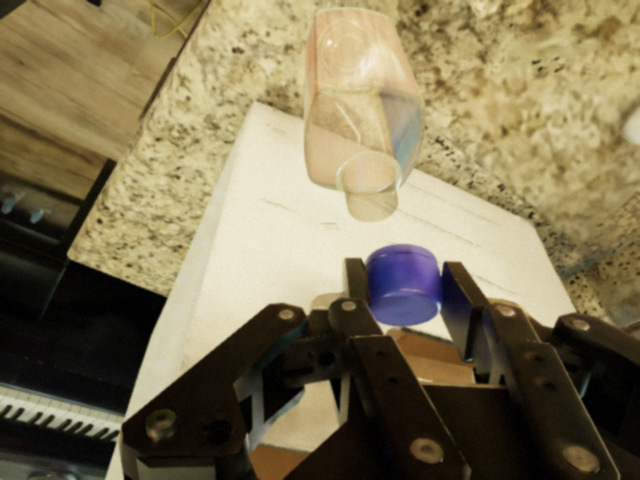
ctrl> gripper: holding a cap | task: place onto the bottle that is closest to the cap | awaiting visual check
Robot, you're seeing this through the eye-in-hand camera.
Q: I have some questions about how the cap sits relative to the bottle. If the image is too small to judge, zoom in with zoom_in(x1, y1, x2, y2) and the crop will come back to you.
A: zoom_in(270, 150, 460, 340)
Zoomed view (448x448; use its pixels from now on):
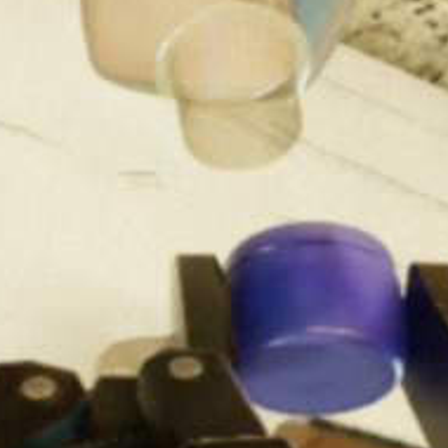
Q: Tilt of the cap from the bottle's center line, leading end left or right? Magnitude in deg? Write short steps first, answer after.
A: Leading end at (306, 269)
20 mm back along its center line: (314, 371)
If it were straight, that would be at (324, 363)
The difference has a component of 11.1 px left
At about 6.27 px/mm, that's 11.1 / 6.27 = 1.8 mm
Its back end leans asin(1.8 / 20) = 5° that way, so its leading end points right
Final answer: 5° right
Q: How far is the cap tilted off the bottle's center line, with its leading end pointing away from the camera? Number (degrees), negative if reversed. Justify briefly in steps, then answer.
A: If it were straight, the cap would be seen about 50° from end-on
It's seen about 56° from end-on
Its back end leans 56 - 50 = 6° farther from the camera, so its leading end points closer to the camera
Final answer: -6
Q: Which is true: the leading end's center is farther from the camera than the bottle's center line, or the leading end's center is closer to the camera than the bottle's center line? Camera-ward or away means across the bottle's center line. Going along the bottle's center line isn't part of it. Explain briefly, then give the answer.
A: Leading end at (306, 269), bottle at (242, 129)
Gap along the axis ≈ 30.9 mm
Pushed straight on, it lands at (282, 151)
Its miss has a component of 29.4 px farther from the camera
Scale that way ≈ 3.82 px/mm
Offset = 29.4 / 3.82 = 7.7 mm
Final answer: Farther
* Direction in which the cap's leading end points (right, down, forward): [0.04, -0.80, 0.60]
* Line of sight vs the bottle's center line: 41°
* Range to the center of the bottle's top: 19.5 cm
